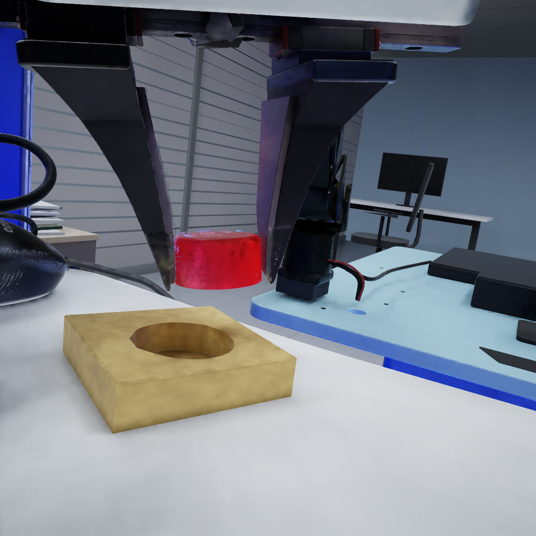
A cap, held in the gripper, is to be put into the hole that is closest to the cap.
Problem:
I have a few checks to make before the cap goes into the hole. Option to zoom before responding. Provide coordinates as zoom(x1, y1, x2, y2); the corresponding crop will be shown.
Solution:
zoom(70, 180, 330, 440)
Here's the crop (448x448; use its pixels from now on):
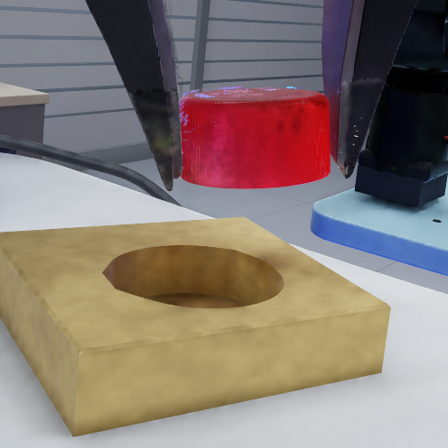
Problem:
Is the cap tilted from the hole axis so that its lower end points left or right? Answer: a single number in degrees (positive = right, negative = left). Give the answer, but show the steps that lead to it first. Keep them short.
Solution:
Lower end at (252, 177)
10 mm back along its center line: (251, 131)
If it were straight, that would be at (257, 131)
The difference has a component of 6.1 px left
At about 4.75 px/mm, that's 6.1 / 4.75 = 1.3 mm
Its upper end leans asin(1.3 / 10) = 7° that way, so its lower end points right
Answer: 7
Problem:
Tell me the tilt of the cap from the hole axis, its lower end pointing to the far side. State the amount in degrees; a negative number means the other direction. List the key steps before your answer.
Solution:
Lower end at (252, 177)
10 mm back along its center line: (251, 131)
If it were straight, that would be at (257, 131)
The difference has a component of 0.3 px to the far side
At about 0.84 px/mm, that's 0.3 / 0.84 = 0.4 mm
Its upper end leans asin(0.4 / 10) = 2° that way, so its lower end points to the near side
Answer: -2
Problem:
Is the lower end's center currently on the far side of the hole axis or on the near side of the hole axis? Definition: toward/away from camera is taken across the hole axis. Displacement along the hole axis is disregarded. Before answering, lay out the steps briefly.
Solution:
Lower end at (252, 177), hole at (196, 273)
Gap along the axis ≈ 17.5 mm
Pushed straight in, it lands at (244, 255)
Its miss has a component of 21.8 px to the far side
Scale that way ≈ 1.6 px/mm
Offset = 21.8 / 1.6 = 13.6 mm
Answer: far side
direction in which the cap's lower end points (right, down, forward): [0.01, 0.99, 0.17]
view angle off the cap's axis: 79°
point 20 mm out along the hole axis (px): (205, 176)
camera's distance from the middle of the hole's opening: 16.9 cm
